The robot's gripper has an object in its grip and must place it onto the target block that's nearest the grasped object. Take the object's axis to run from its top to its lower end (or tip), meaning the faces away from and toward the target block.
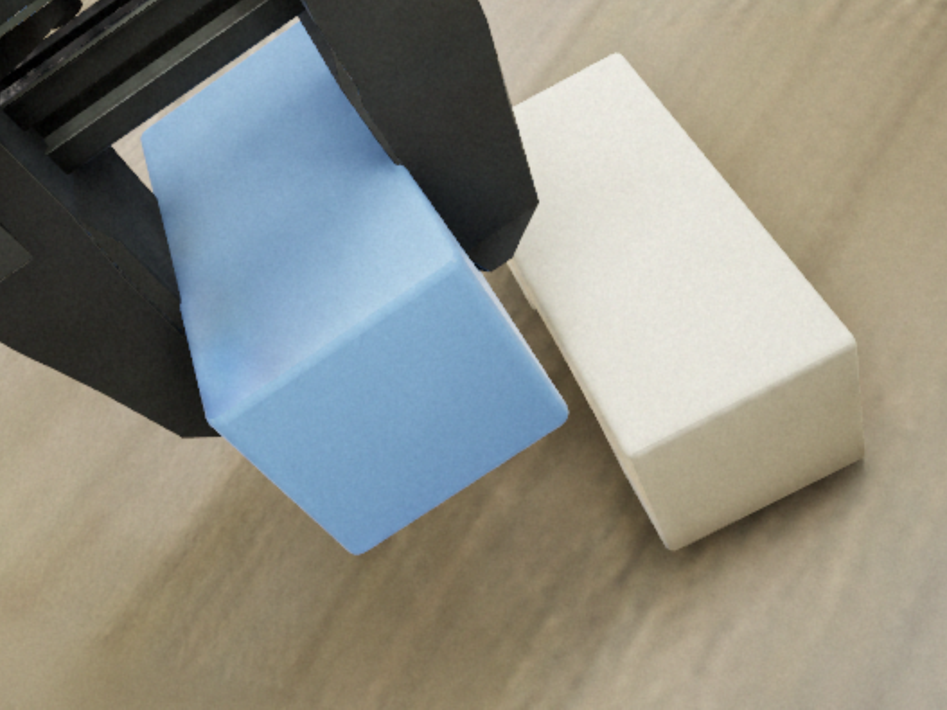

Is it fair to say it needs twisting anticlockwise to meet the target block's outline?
No
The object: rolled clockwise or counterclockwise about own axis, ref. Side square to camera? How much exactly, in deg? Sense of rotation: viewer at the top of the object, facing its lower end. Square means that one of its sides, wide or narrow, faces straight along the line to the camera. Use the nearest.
9 deg clockwise
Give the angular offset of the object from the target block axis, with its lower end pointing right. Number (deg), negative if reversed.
6
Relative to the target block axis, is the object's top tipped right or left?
Left
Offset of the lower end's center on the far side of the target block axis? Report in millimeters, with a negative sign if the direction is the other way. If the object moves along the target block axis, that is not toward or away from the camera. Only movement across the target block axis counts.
-3.6
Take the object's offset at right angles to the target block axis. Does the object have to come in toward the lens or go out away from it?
out
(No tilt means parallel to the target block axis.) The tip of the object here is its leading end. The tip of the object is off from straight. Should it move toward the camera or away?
away
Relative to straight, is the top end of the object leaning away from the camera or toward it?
It leans 9 degrees away from the camera.
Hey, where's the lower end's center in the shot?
[384, 328]
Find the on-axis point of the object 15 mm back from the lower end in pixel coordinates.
[324, 254]
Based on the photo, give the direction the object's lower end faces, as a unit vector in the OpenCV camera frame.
[0.48, 0.62, 0.62]
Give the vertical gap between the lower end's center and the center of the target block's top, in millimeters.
6.6
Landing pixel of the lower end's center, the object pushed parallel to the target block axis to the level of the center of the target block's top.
[402, 354]
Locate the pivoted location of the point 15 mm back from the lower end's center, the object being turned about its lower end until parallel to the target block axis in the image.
[339, 260]
